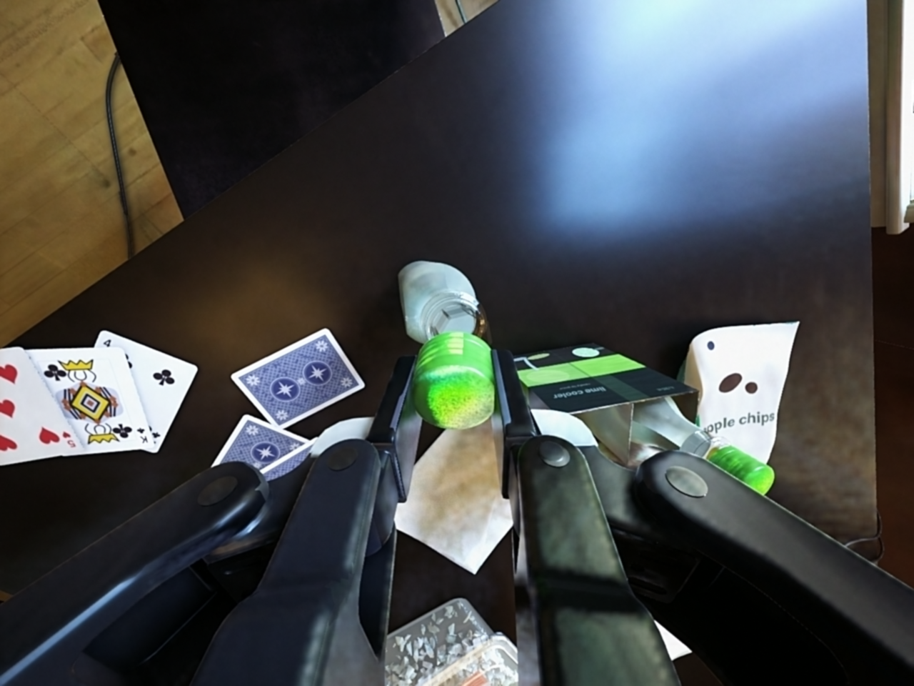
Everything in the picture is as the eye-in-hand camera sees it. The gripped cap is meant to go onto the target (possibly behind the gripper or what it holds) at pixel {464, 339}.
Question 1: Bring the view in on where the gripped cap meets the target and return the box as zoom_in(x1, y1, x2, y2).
zoom_in(360, 260, 530, 430)
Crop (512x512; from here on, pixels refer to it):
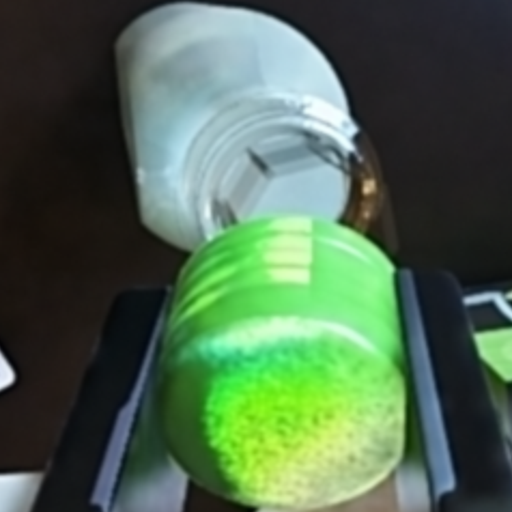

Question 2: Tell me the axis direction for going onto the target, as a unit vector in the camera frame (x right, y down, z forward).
[-0.21, -0.29, 0.94]

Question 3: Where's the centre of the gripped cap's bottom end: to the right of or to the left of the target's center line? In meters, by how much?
left, 0.0044 m

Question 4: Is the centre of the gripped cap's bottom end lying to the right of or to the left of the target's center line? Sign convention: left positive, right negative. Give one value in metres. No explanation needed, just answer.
0.0044

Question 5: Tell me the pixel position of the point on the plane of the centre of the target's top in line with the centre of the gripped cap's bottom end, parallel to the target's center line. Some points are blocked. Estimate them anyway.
(279, 294)

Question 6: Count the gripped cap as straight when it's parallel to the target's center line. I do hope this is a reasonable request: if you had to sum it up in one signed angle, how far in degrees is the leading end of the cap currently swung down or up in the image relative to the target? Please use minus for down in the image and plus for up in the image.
+16°

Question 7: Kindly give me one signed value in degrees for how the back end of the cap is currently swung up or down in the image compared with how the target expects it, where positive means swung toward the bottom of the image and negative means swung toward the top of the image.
+16°

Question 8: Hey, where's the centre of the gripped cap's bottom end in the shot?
(289, 312)

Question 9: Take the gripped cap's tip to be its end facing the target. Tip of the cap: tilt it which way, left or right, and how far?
14° to the left

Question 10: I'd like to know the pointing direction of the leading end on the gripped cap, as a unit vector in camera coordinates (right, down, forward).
[0.04, -0.54, 0.84]

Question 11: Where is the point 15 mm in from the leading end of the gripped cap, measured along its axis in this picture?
(283, 406)

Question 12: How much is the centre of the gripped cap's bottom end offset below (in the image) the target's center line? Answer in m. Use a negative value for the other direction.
0.0066

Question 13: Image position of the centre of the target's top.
(315, 237)

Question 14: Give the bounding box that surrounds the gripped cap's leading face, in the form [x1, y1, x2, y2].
[174, 212, 406, 399]

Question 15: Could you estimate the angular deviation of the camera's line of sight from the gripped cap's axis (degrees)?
37°

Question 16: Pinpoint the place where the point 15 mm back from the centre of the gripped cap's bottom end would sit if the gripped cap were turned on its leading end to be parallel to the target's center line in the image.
(322, 369)

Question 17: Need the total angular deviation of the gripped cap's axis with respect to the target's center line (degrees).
21°
